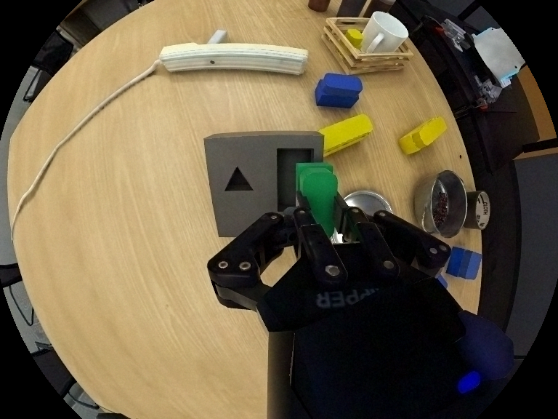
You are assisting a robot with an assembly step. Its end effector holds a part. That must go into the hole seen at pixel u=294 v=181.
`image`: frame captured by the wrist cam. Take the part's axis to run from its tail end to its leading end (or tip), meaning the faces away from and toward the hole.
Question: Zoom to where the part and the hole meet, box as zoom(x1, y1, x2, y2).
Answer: zoom(250, 100, 400, 250)
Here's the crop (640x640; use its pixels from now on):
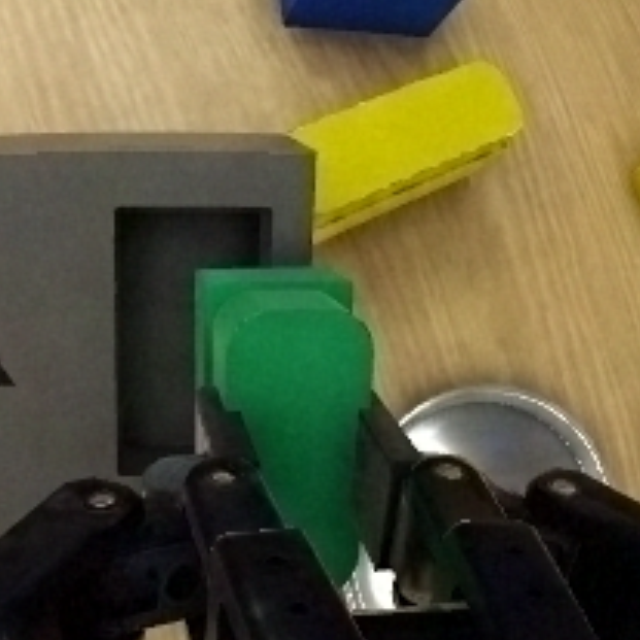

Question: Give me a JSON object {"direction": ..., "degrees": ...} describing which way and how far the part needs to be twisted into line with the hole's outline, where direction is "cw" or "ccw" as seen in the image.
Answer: {"direction": "cw", "degrees": 2}

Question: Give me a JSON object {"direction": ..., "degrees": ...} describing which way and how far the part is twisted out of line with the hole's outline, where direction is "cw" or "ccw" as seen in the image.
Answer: {"direction": "ccw", "degrees": 2}

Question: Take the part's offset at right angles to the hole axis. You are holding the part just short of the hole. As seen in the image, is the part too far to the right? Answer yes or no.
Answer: Yes

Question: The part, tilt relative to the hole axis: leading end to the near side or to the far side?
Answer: Far side

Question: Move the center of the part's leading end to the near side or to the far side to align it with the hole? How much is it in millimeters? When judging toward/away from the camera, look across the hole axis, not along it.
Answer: 16 mm to the near side

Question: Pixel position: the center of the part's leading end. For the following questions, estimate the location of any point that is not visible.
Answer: [263, 402]

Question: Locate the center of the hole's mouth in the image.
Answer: [191, 348]

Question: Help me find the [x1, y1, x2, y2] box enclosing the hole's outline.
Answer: [113, 206, 273, 476]

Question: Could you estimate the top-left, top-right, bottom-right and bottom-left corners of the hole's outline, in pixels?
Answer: [113, 206], [273, 207], [257, 474], [116, 476]

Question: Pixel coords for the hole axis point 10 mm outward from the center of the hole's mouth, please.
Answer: [195, 364]

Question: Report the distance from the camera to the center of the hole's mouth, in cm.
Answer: 19.6 cm

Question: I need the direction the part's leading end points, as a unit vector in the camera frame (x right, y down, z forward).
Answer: [-0.01, -0.38, 0.93]

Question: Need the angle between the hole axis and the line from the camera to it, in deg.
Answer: 21

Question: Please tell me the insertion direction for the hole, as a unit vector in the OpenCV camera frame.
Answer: [-0.01, -0.47, 0.88]

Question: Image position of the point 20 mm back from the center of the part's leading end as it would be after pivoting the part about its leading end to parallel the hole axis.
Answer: [277, 439]

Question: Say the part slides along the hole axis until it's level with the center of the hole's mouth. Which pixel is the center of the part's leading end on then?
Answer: [259, 392]
